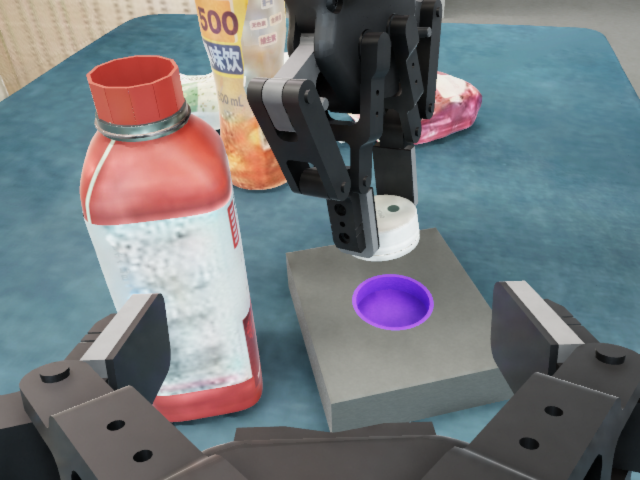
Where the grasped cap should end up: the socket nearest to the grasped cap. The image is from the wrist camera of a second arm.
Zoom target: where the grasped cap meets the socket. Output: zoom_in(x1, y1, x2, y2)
zoom_in(300, 200, 490, 390)
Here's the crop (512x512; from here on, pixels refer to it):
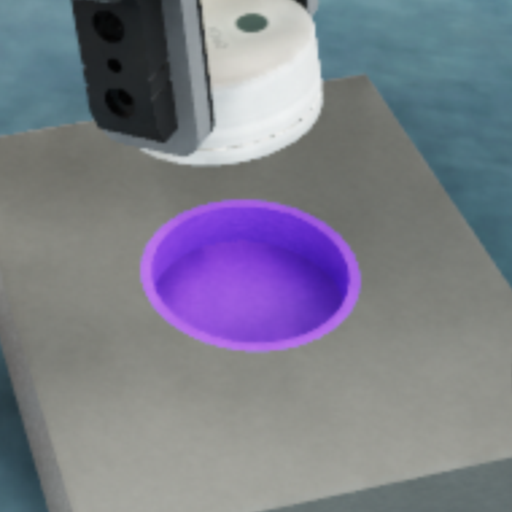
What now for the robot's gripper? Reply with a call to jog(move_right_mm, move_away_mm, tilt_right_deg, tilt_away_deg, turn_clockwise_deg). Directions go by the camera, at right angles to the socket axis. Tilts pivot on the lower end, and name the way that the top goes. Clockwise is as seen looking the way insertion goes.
jog(7.8, -1.3, 8, -5, 0)
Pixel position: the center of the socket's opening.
(249, 271)
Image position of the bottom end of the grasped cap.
(220, 108)
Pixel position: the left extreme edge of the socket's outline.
(151, 264)
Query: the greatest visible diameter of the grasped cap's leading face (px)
201
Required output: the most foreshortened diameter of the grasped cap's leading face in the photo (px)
107
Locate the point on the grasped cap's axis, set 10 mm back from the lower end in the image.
(215, 66)
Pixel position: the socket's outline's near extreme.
(246, 342)
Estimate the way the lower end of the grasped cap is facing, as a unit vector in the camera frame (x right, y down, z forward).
[0.16, 0.84, 0.52]
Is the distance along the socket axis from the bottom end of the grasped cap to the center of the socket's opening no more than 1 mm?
No
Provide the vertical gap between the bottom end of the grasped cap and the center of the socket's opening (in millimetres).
43
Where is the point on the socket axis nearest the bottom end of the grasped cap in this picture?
(259, 114)
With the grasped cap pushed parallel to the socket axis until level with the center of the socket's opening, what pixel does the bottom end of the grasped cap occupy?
(214, 264)
